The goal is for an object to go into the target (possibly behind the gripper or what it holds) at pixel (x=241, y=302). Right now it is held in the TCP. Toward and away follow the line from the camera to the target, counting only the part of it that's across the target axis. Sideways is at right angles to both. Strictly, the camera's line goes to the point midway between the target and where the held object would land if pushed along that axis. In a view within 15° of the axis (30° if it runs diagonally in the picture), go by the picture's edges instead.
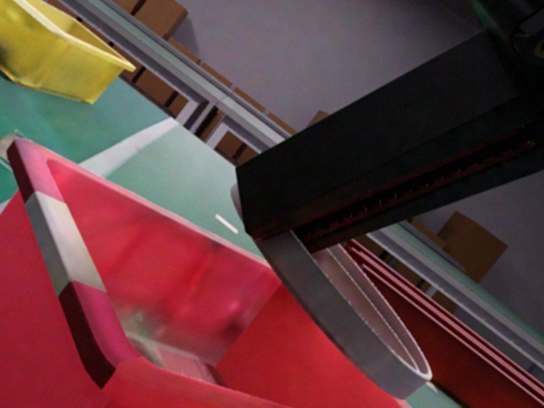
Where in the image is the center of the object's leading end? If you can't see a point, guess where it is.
[306, 285]

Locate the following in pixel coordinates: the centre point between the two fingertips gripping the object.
[268, 210]

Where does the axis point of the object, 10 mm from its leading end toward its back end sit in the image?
[330, 265]

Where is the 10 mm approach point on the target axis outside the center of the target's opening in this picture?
[260, 276]

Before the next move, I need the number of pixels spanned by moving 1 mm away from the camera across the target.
0.9

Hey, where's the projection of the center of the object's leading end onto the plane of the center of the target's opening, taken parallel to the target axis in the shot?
[276, 324]

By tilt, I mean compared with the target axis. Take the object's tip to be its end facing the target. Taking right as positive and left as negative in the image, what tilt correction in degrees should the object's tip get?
11.2°

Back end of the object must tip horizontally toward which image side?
Left

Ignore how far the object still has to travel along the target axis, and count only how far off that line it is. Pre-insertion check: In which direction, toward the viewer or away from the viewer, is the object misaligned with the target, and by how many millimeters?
Away from the viewer, 8 mm
